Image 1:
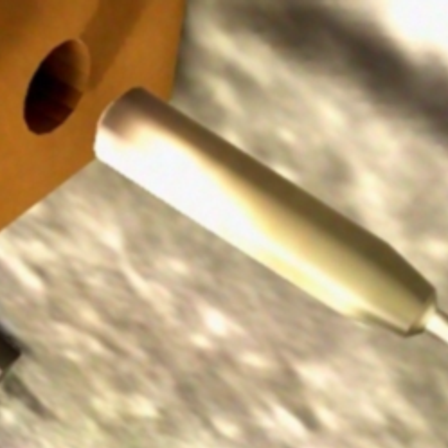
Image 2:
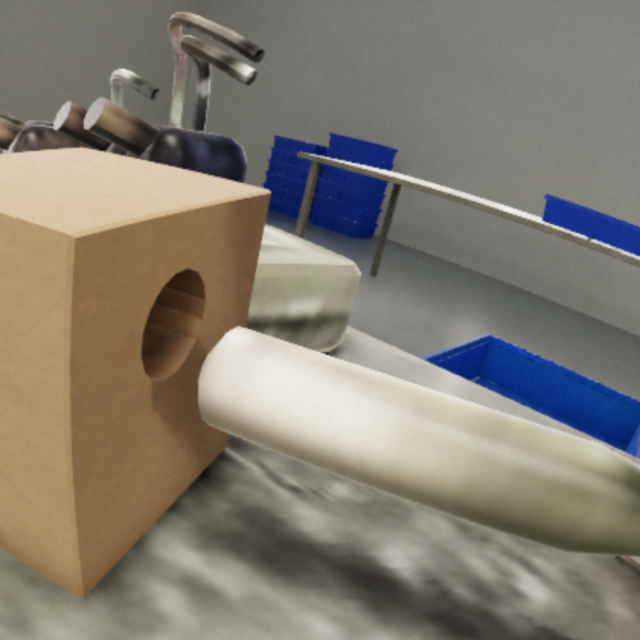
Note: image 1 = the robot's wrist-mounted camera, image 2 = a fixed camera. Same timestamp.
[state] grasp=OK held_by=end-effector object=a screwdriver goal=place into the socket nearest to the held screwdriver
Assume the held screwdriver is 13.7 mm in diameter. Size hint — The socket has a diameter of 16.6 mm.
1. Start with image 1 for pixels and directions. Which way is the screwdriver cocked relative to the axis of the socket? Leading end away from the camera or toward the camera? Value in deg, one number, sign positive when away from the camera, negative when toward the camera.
0
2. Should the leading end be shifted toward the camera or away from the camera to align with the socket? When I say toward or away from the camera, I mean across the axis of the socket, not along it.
Toward
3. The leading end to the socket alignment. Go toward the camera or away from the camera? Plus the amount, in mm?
Toward, 4.1 mm
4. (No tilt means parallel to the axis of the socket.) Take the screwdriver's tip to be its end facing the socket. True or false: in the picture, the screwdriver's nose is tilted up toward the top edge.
True
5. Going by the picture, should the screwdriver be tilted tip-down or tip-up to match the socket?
tip-down
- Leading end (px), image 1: (112, 117)
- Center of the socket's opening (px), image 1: (58, 87)
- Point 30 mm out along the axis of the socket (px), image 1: (216, 175)
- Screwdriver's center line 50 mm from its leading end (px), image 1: (365, 279)
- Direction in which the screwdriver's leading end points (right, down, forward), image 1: [-0.84, -0.54, 0.07]
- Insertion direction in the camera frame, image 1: [-0.87, -0.49, 0.08]
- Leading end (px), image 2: (214, 371)
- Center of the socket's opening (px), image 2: (175, 325)
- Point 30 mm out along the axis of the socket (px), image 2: (375, 397)
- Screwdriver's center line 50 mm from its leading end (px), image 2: (579, 496)
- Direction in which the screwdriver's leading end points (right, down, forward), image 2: [-0.92, -0.30, 0.24]
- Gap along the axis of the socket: 8.4 mm
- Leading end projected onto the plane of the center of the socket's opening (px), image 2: (162, 351)
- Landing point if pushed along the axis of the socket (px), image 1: (69, 93)
